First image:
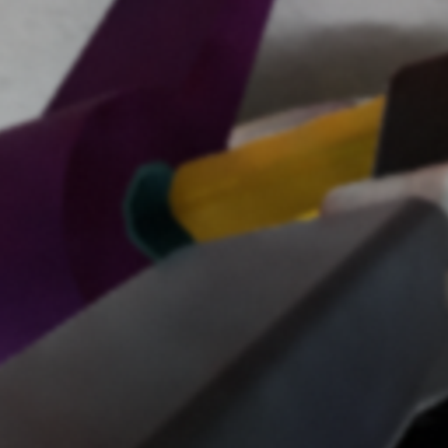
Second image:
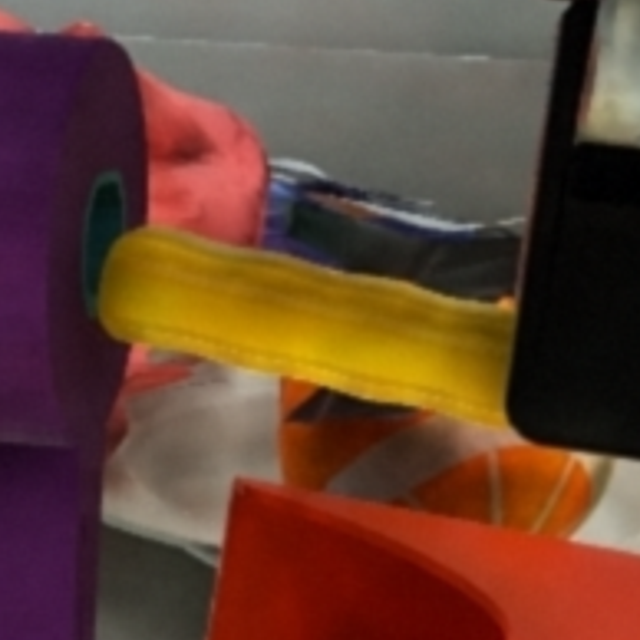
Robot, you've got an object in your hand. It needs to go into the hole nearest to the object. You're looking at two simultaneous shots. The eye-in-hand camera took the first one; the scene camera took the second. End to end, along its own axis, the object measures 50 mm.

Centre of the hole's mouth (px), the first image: [165, 216]
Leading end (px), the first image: [188, 208]
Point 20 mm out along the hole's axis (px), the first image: [271, 190]
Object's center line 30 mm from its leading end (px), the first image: [363, 150]
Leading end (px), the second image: [113, 274]
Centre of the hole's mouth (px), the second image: [105, 242]
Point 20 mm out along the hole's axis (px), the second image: [311, 257]
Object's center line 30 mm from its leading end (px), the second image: [420, 347]
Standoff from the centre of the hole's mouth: 1.5 mm
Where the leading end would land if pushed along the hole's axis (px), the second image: [97, 273]
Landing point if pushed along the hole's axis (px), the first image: [181, 209]
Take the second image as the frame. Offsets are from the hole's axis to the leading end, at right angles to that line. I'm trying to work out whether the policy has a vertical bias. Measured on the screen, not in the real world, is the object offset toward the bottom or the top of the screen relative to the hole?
Bottom
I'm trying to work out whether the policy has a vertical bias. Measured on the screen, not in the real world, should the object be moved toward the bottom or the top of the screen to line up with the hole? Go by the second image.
Top
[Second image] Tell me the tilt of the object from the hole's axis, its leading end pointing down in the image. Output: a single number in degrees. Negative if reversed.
-9
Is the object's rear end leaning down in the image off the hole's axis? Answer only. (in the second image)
Yes
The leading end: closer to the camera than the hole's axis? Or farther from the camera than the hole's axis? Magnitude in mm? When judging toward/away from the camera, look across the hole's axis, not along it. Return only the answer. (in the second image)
Closer, 1.8 mm
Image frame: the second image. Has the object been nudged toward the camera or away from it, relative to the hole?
Toward it
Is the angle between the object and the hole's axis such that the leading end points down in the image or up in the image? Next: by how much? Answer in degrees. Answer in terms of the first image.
Down, 4°
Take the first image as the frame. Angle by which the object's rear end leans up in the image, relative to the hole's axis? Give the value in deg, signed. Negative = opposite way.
4
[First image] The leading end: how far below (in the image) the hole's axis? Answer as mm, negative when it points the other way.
-0.4
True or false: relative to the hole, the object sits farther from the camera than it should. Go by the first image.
True
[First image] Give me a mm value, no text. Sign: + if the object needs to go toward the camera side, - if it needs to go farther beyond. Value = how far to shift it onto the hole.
3.5
